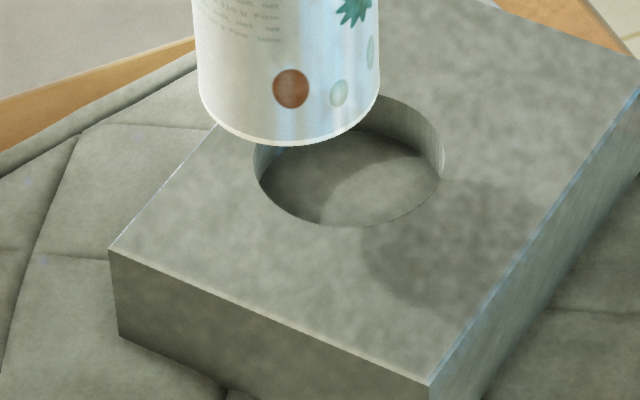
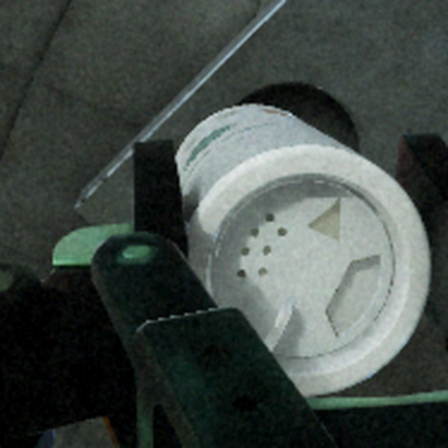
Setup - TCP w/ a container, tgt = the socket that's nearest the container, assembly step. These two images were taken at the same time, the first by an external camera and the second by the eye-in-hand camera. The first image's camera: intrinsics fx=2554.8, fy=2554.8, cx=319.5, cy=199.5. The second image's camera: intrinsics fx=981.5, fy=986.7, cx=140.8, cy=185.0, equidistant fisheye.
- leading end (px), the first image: (289, 83)
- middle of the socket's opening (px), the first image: (348, 157)
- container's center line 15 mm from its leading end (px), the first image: (287, 35)
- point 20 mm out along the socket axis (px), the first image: (346, 96)
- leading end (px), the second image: (252, 187)
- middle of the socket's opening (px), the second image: (291, 164)
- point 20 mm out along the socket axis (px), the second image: (302, 174)
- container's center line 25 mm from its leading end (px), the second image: (263, 206)
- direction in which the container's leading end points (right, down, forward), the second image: [0.01, -0.17, 0.99]
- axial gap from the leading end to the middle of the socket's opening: 30 mm
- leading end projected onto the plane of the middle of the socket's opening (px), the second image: (241, 171)
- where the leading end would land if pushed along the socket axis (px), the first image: (294, 175)
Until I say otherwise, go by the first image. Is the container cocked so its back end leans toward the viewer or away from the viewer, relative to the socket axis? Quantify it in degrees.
1.0° toward
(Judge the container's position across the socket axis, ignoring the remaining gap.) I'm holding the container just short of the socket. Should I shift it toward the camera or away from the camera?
I should shift it away from the camera.
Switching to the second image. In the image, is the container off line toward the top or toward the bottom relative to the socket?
Toward the bottom
